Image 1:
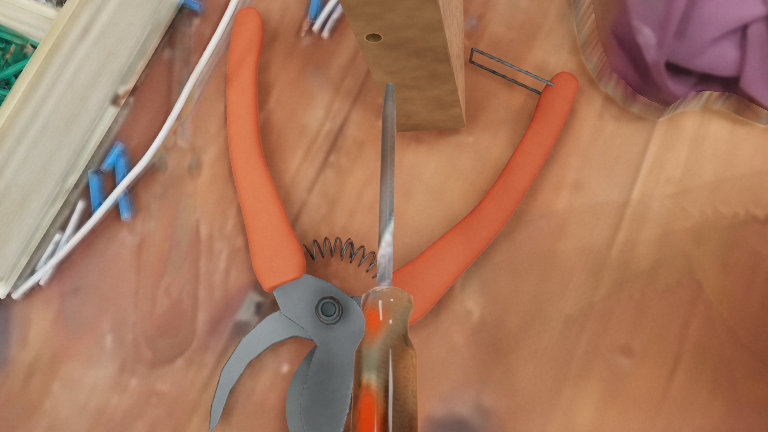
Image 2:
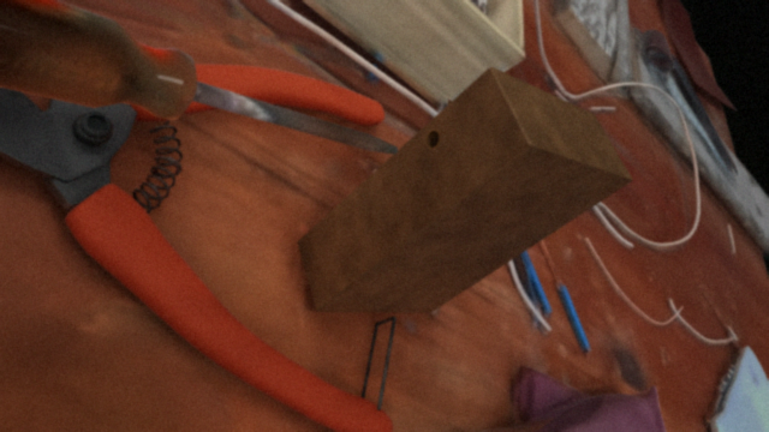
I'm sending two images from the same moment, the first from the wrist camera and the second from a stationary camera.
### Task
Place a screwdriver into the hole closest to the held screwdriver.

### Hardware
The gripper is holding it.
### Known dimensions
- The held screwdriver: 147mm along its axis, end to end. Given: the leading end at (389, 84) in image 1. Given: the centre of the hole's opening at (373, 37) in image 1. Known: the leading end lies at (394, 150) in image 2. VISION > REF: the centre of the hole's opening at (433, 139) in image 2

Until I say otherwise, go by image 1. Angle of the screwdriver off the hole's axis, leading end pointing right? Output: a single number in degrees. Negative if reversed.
0
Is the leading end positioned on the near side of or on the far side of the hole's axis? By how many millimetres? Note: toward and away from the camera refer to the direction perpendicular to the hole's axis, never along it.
Far side, 3.1 mm
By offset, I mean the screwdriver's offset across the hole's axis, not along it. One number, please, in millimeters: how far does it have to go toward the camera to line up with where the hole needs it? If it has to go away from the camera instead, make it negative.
+3.1 mm
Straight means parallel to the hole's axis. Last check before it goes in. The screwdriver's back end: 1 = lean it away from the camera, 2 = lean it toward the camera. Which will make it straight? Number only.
1
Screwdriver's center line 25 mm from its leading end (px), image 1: (388, 157)
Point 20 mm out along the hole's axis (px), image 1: (372, 94)
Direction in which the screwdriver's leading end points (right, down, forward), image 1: [0.02, -0.94, 0.33]
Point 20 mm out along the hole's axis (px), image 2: (386, 125)
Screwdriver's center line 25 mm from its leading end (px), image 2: (329, 131)
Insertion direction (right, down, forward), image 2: [0.71, 0.11, 0.70]
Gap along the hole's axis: 14.8 mm
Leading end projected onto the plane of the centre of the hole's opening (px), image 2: (428, 159)
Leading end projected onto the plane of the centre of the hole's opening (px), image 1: (390, 43)
